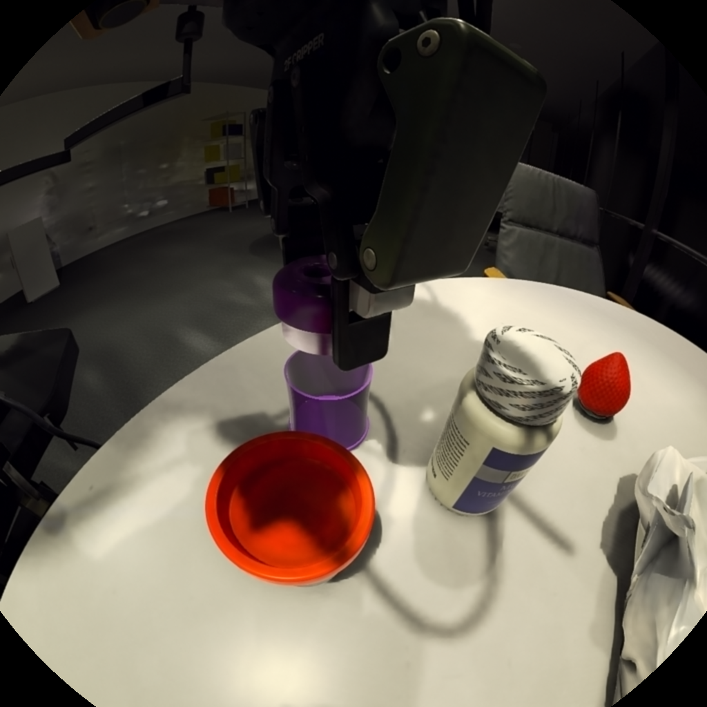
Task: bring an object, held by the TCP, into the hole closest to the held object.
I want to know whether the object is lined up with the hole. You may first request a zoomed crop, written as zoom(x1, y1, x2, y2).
zoom(220, 180, 460, 420)
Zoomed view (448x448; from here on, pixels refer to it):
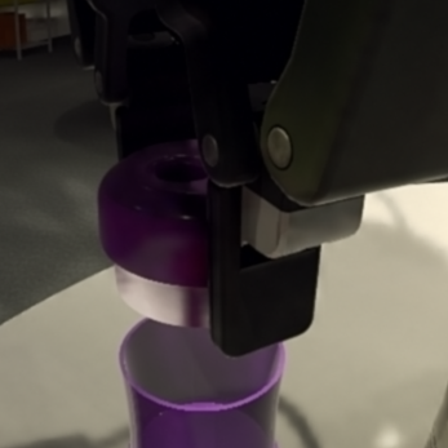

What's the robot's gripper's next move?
It's lined up and straight, so push it straight in.
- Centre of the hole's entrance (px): (202, 351)
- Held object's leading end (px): (200, 276)
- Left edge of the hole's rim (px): (123, 351)
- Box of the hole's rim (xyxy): [123, 305, 280, 407]
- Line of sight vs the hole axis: 50°
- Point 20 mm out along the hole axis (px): (202, 286)
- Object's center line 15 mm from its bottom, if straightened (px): (200, 219)
